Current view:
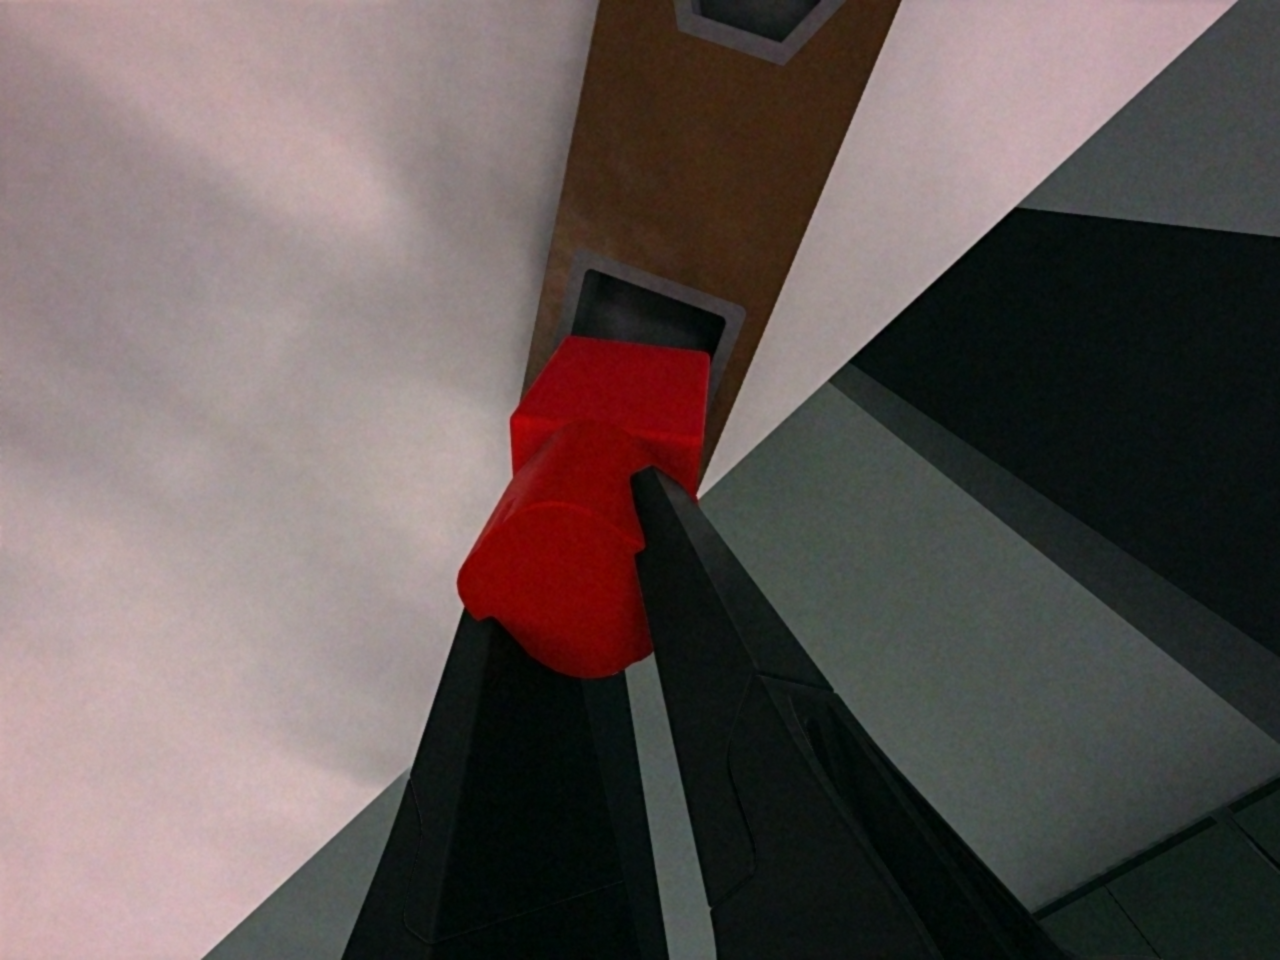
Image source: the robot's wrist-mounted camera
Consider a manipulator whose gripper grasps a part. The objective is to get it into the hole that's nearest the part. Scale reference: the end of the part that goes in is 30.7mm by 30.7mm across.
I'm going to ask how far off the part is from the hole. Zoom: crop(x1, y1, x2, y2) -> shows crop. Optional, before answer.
crop(370, 230, 850, 710)
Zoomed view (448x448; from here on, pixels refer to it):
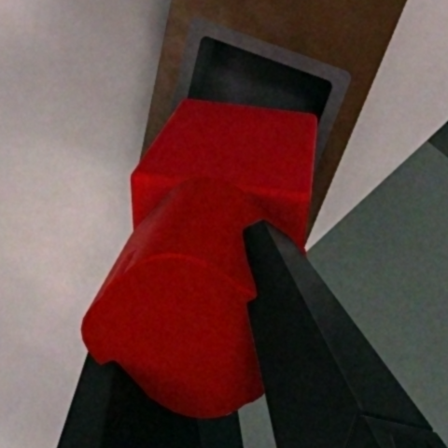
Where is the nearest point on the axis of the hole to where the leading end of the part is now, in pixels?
(242, 129)
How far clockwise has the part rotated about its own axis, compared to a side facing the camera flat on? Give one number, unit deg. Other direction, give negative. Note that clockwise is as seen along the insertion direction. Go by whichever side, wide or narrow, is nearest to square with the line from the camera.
-11.9
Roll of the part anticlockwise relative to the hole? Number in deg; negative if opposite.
11.5
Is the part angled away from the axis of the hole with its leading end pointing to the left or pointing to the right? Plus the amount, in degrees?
Left, 5.7°
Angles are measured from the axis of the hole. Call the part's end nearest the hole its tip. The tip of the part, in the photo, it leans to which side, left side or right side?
left
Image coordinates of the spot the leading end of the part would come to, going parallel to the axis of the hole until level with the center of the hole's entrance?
(249, 159)
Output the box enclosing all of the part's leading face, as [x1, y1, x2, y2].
[180, 97, 318, 230]
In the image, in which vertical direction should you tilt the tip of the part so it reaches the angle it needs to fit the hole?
Down
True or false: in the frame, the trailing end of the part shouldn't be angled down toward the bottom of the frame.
True
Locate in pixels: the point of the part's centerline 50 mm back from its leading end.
(200, 307)
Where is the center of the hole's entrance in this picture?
(248, 122)
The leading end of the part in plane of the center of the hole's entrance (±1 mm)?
No
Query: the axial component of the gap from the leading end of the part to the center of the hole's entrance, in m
0.0055 m
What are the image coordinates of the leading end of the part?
(244, 167)
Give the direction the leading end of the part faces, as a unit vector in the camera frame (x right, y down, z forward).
[0.13, -0.55, 0.83]
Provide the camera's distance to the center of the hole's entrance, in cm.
13.2 cm
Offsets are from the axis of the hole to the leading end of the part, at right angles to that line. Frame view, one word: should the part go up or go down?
up
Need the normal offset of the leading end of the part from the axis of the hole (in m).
0.0092 m
